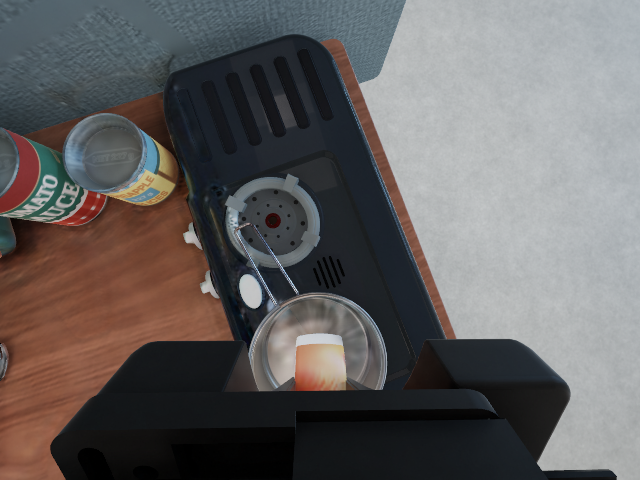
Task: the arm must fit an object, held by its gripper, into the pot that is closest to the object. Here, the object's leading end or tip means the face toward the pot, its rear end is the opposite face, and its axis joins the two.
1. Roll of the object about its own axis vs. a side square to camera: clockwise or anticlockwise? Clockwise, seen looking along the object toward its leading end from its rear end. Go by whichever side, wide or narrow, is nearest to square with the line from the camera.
Clockwise
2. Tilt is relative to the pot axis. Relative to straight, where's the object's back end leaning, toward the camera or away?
It's leaning away from the camera.
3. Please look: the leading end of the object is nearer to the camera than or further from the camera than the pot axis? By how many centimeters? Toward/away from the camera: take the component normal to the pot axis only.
Further, 0.05 cm
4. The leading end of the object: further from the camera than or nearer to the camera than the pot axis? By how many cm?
Further, 0.05 cm
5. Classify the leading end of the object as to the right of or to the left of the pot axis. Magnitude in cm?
Left, 0.01 cm
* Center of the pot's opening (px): [318, 363]
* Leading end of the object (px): [319, 380]
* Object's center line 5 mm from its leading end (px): [319, 385]
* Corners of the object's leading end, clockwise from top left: [296, 333], [341, 332], [341, 428], [296, 430]
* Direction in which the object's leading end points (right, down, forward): [-0.03, 0.03, 1.00]
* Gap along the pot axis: 2.44 cm
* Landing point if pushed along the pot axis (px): [318, 364]
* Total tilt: 3°
